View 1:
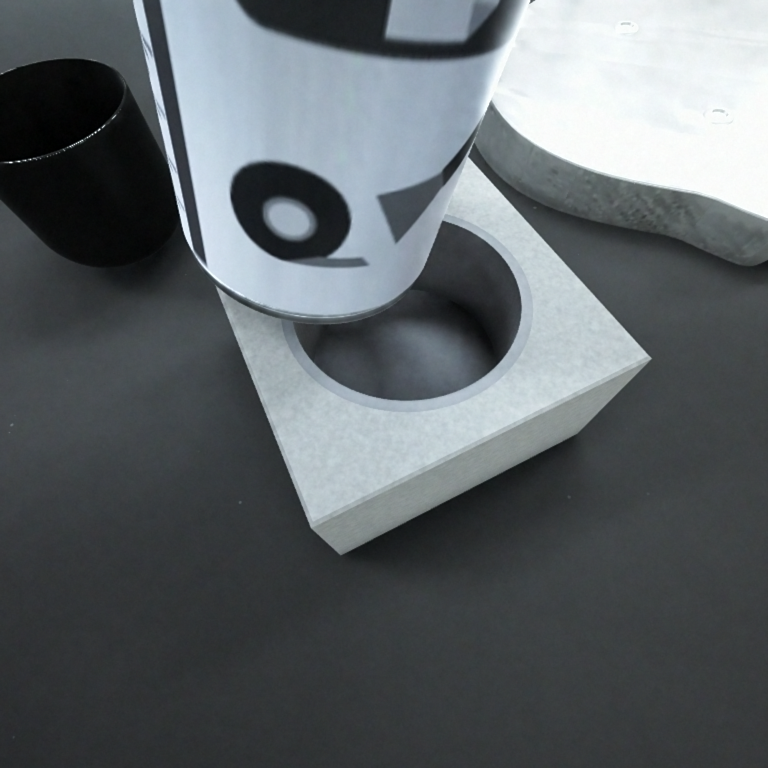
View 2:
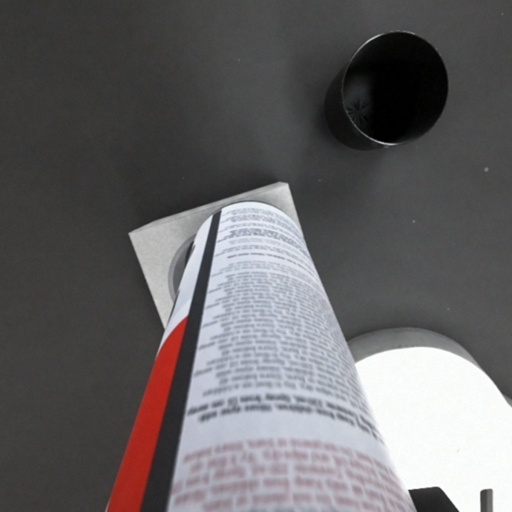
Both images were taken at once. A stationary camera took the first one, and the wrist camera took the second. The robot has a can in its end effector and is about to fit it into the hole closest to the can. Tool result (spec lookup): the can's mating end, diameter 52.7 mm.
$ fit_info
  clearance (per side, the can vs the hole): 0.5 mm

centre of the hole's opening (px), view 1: (405, 297)
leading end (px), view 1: (311, 234)
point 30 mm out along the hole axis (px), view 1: (407, 188)
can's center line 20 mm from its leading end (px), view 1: (319, 150)
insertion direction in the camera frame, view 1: [0.03, 0.46, 0.89]
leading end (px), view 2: (249, 250)
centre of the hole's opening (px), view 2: (224, 281)
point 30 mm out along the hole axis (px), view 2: (218, 305)
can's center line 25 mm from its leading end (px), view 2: (250, 279)
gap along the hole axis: 10.5 mm
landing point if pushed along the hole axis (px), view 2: (249, 245)
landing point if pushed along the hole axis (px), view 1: (319, 266)

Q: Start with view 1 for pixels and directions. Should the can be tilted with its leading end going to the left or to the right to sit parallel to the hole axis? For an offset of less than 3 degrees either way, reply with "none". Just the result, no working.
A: right

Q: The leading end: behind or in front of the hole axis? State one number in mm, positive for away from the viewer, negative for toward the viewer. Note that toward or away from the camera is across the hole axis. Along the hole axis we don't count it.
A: +12.5

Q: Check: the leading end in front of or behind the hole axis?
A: behind

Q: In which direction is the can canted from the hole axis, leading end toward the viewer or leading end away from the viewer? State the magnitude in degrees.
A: 2 degrees toward

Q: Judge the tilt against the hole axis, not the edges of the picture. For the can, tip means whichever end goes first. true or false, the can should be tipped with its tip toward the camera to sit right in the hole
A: false

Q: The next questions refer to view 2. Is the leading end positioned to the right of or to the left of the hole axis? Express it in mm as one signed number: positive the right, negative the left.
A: +10.2

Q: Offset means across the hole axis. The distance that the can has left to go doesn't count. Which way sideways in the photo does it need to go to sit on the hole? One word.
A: left
